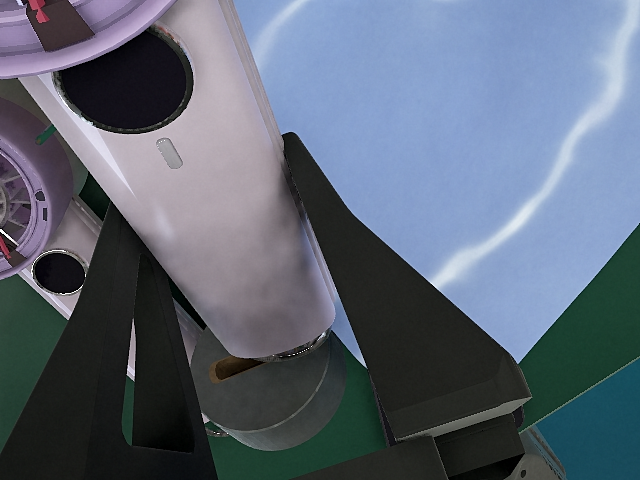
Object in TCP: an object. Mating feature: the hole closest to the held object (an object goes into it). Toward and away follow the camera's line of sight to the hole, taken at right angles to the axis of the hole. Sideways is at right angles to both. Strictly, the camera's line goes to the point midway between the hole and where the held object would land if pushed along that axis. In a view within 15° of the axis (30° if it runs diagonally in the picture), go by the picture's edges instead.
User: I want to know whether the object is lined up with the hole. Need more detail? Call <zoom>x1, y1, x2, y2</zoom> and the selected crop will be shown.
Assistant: <zoom>100, 120, 460, 480</zoom>
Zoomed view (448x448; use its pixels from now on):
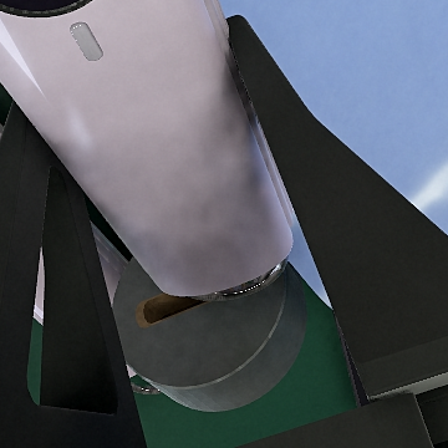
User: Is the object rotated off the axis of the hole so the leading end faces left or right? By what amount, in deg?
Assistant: 5 deg left
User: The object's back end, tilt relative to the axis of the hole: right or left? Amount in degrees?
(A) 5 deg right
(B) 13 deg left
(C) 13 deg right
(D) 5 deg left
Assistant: A
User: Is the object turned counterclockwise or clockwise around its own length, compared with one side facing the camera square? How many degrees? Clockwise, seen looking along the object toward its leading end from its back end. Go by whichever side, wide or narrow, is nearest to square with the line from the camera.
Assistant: 14 deg clockwise
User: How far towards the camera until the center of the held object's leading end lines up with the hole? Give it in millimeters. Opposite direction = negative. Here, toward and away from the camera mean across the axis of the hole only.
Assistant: -17
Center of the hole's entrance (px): (195,293)
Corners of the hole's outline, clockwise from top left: (142,303), (245,261), (251,283), (145,325)
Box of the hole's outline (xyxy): [142, 261, 251, 325]
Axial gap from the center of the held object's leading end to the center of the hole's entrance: 9 mm
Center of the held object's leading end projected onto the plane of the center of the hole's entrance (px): (255,305)
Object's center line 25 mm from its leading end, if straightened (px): (213,252)
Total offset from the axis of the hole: 20 mm
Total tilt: 5 deg
